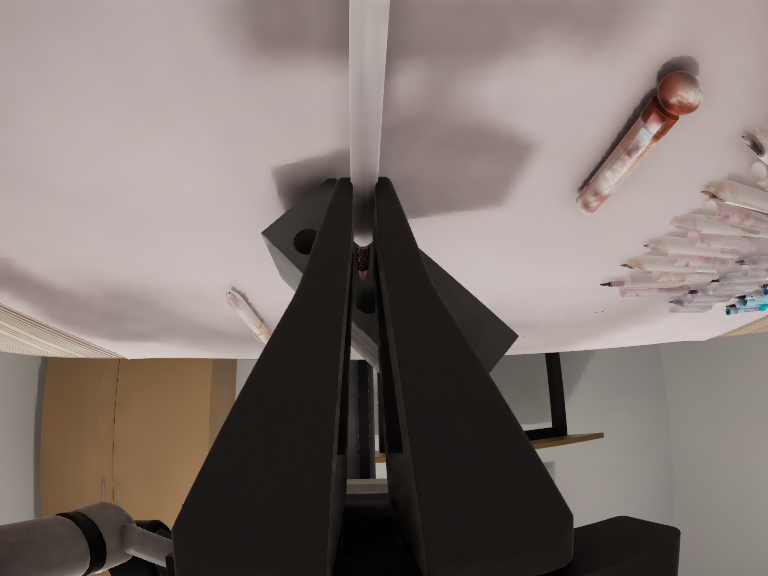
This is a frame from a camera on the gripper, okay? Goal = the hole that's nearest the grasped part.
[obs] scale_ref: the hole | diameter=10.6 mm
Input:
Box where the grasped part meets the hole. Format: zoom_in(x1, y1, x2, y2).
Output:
zoom_in(290, 220, 410, 340)
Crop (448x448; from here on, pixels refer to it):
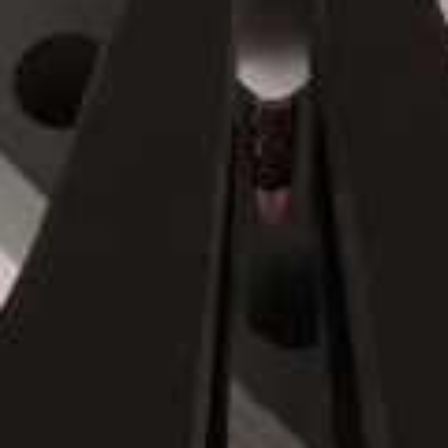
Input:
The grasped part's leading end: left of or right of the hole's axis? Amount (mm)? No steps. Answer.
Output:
2.6 mm left
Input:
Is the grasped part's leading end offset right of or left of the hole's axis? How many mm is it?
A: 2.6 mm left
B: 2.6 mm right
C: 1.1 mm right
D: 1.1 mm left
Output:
A
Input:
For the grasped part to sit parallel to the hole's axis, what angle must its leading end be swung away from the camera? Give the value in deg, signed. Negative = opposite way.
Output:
+7
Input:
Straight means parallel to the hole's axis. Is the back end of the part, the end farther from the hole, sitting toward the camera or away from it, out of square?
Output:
Away from it
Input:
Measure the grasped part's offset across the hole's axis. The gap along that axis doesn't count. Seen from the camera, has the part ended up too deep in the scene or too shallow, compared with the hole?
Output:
Too deep
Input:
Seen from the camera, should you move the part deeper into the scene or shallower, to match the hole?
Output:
Shallower
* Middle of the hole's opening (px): (297, 293)
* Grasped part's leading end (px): (271, 221)
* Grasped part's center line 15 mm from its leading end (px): (272, 123)
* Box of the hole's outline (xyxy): [239, 239, 355, 348]
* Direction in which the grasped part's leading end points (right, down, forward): [-0.05, 0.46, 0.88]
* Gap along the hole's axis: 12.1 mm
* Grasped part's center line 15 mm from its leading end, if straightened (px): (273, 144)
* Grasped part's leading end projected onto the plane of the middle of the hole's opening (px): (269, 271)
